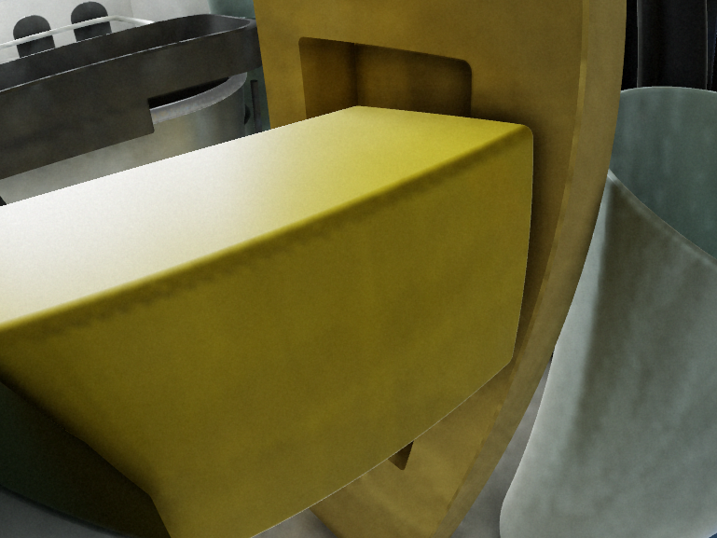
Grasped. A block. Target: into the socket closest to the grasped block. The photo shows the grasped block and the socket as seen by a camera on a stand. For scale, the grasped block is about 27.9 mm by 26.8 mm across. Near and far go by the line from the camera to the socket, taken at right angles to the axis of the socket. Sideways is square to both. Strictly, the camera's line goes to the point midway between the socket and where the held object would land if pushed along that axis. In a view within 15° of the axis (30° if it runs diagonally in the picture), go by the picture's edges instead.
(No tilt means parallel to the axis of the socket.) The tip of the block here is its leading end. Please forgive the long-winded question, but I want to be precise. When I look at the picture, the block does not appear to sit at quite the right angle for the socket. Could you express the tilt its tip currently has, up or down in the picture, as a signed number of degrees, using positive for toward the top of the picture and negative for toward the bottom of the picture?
-7°
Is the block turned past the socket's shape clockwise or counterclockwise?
counterclockwise
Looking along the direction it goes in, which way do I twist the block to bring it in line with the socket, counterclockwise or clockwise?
Twist it 9° clockwise.
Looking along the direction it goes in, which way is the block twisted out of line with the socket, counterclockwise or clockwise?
It's twisted 9° counterclockwise out of line.
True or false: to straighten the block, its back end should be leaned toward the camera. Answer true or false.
true
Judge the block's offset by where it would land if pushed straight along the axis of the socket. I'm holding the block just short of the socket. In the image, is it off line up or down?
down
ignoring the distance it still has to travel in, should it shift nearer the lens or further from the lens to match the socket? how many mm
further from the lens, 5.9 mm
